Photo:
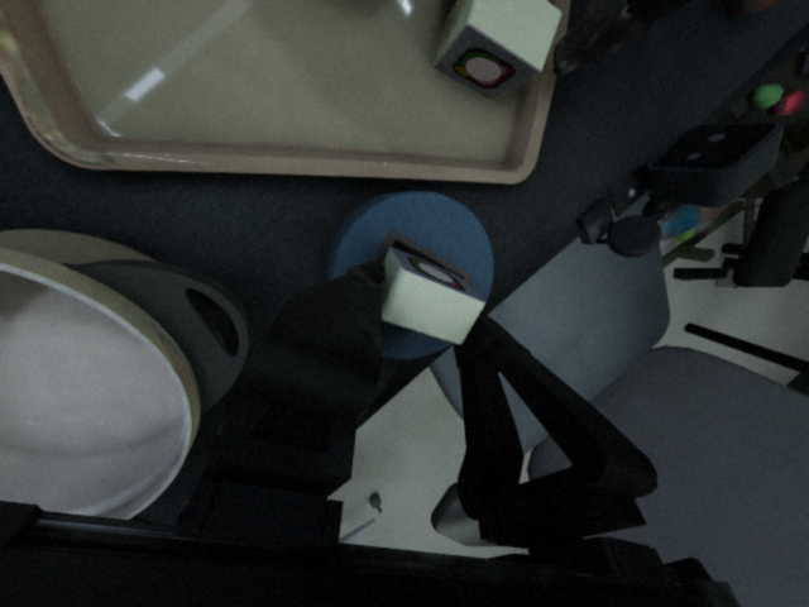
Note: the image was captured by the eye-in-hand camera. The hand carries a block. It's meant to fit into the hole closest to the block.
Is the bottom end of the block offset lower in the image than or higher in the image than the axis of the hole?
higher
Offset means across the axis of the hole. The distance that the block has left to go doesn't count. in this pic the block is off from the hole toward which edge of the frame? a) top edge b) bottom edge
a
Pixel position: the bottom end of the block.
(416, 280)
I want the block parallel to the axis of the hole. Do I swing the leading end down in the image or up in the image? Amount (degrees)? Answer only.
3 degrees down
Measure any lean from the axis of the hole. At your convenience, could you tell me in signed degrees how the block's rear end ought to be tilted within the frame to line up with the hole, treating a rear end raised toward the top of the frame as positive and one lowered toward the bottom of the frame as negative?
+3°
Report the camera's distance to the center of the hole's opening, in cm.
14.3 cm
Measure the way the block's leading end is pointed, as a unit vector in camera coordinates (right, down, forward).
[-0.15, -0.40, 0.90]
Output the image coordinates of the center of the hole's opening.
(419, 283)
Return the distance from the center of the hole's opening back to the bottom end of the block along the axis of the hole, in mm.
4
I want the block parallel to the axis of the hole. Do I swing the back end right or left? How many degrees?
9 degrees right
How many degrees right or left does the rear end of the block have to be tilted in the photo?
9° right.
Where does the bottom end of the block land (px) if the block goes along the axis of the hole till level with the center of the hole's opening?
(413, 278)
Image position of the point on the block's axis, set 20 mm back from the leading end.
(424, 296)
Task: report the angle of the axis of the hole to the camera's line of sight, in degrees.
26
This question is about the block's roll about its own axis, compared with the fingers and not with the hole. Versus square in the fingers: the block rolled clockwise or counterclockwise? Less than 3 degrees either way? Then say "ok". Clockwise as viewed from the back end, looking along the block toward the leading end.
counterclockwise
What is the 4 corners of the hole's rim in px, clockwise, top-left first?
(395, 238), (465, 276), (439, 321), (369, 290)
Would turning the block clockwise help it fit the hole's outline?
Yes.
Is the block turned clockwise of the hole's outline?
No.
